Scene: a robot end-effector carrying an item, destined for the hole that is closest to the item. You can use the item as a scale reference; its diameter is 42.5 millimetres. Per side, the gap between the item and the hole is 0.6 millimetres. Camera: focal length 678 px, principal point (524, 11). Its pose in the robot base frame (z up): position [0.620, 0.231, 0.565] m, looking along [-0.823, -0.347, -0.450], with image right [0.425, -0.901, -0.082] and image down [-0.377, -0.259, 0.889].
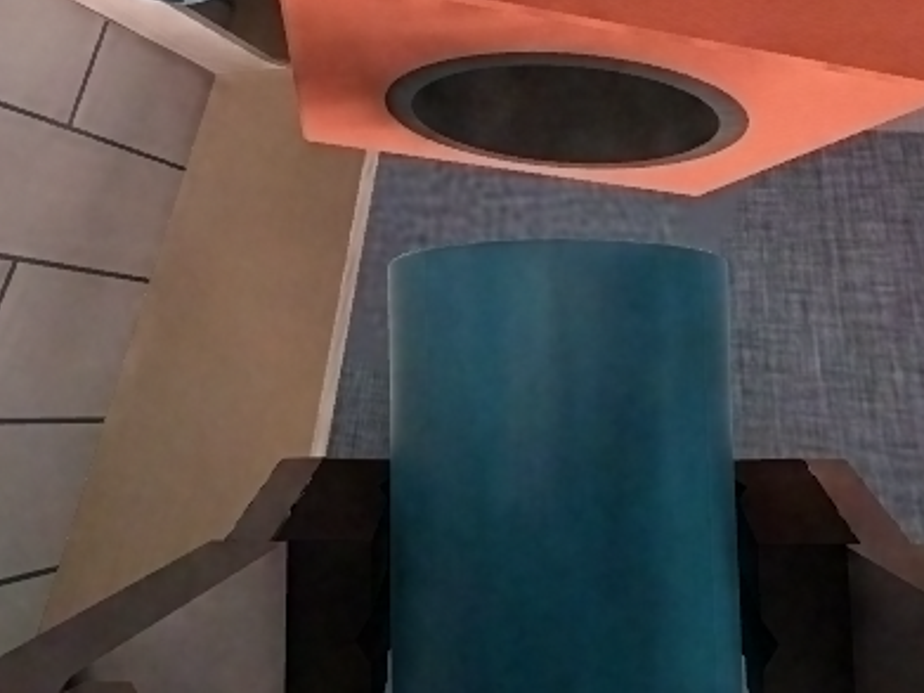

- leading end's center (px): (556, 266)
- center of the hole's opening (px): (562, 123)
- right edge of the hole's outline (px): (716, 134)
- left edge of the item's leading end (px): (391, 267)
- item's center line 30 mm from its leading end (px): (562, 562)
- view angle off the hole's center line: 72 degrees
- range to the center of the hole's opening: 10.0 cm
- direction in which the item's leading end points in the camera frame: [0.00, -0.88, 0.47]
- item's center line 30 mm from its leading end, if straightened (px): (539, 559)
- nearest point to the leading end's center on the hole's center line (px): (554, 268)
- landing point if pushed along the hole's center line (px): (564, 118)

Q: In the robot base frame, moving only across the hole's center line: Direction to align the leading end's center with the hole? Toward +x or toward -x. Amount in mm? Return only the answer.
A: -x, 2.3 mm

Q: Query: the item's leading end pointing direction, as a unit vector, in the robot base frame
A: [-0.05, 0.07, -1.00]

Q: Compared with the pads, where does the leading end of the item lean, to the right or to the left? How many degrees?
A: 0 degrees

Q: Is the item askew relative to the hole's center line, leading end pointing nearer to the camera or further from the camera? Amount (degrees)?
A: further, 1 degree

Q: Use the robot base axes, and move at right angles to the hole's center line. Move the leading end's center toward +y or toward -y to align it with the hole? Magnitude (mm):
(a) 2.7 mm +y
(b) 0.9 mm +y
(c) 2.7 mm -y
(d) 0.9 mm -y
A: d

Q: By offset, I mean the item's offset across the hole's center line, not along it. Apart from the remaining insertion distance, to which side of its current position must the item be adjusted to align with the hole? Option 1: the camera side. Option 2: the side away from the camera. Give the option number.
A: 2
